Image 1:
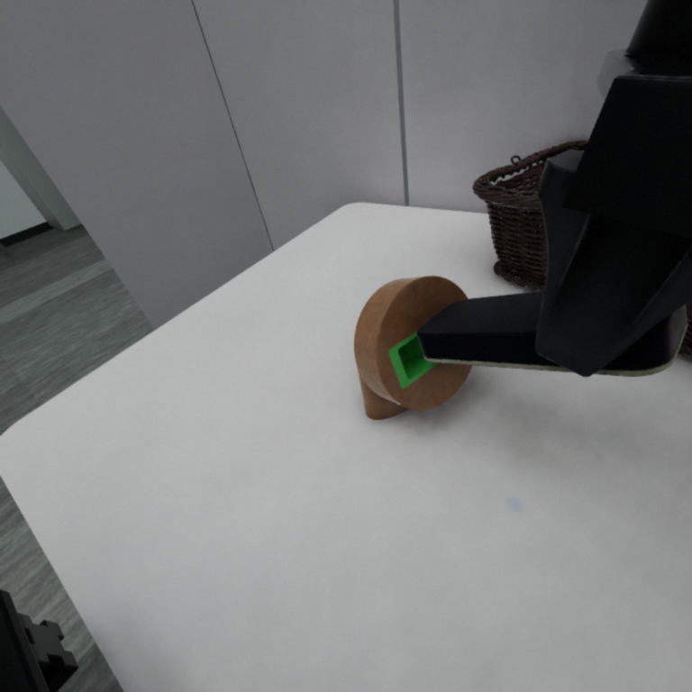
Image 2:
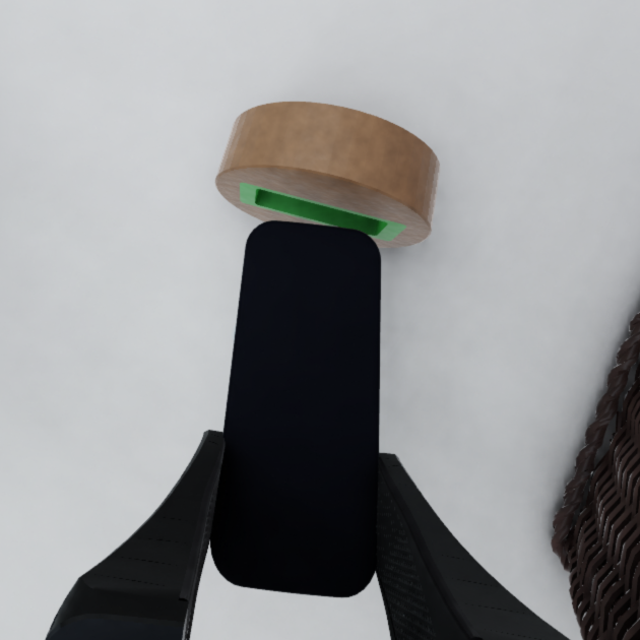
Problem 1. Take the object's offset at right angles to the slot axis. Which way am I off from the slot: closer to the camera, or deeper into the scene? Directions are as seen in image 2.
Closer to the camera.
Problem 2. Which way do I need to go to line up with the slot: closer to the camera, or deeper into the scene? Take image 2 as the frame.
Deeper into the scene.
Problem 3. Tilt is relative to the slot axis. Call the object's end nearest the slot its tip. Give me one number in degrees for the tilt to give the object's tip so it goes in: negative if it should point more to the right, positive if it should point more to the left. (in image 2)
-9°
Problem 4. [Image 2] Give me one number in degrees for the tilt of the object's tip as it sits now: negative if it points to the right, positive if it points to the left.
+9°
